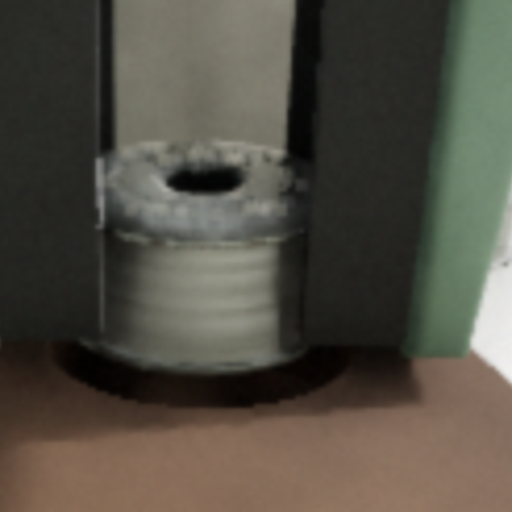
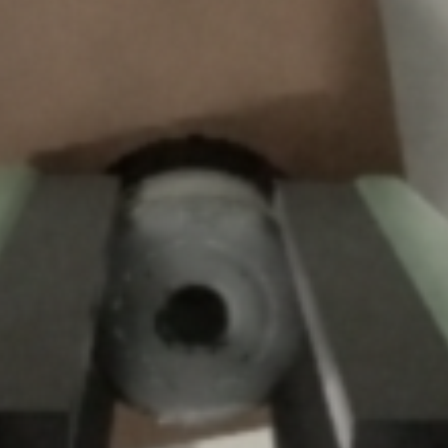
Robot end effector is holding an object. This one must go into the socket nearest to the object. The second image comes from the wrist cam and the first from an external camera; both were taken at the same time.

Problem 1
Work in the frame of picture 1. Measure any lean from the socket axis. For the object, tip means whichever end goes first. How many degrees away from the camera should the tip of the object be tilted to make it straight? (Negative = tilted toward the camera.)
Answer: -5°
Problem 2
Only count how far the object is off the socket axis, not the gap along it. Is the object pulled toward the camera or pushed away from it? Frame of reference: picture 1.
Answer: pushed
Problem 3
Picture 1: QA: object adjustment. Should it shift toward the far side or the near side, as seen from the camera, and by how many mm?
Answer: Near side, 2 mm
